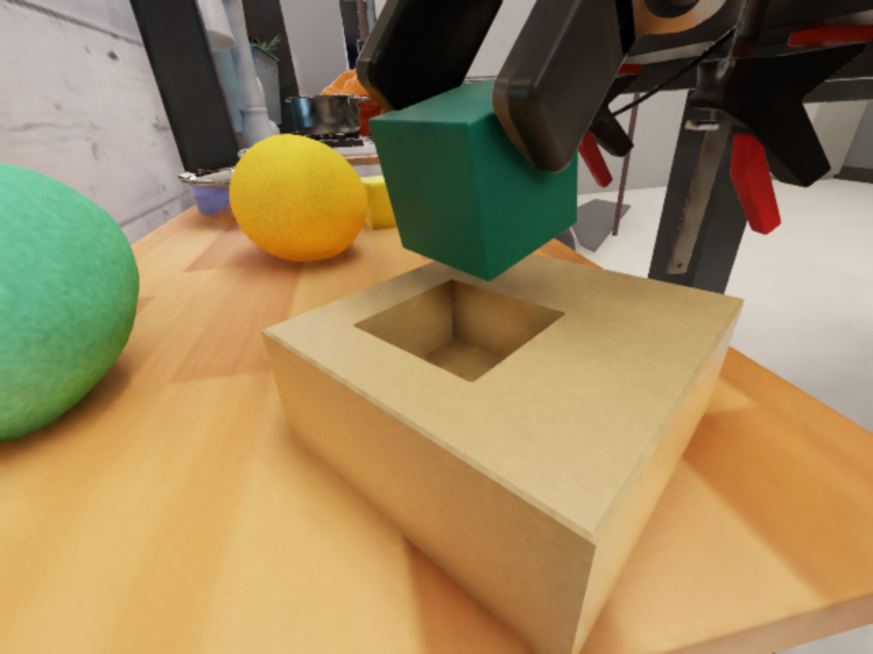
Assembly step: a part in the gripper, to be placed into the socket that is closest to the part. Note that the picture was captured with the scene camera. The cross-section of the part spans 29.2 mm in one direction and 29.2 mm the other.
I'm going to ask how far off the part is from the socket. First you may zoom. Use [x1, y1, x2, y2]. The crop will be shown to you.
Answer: [230, 10, 760, 540]
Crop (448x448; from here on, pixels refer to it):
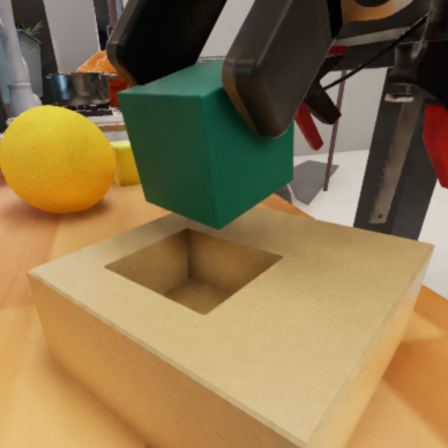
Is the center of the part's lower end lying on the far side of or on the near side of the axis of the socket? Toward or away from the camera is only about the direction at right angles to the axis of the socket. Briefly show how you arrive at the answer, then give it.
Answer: Lower end at [216, 191], socket at [193, 261]
Gap along the axis ≈ 11.8 mm
Pushed straight in, it lands at [216, 231]
Its miss has a component of 30.0 px to the far side
Scale that way ≈ 1.55 px/mm
Offset = 30.0 / 1.55 = 19.4 mm
Answer: Far side
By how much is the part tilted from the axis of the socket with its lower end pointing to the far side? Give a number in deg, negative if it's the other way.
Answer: +10
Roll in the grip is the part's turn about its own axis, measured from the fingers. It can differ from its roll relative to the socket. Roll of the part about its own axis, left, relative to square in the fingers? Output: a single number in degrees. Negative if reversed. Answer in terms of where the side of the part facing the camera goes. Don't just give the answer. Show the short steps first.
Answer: Across its lower end, its midline runs from [177, 215] to [251, 171]
Square in the fingers, that would run from [182, 216] to [246, 170]
So it's rolled about 6° left
Answer: +6
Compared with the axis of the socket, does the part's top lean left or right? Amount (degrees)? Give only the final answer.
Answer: 8° left
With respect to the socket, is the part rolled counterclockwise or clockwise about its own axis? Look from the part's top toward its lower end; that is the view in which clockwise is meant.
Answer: Clockwise
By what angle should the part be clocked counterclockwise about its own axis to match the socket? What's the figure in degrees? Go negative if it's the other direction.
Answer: +8
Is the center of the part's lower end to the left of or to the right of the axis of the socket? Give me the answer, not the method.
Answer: Right
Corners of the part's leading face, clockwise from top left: [145, 202], [215, 163], [294, 180], [218, 231]
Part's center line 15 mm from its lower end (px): [209, 137]
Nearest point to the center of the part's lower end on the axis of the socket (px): [193, 216]
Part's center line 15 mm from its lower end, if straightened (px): [217, 134]
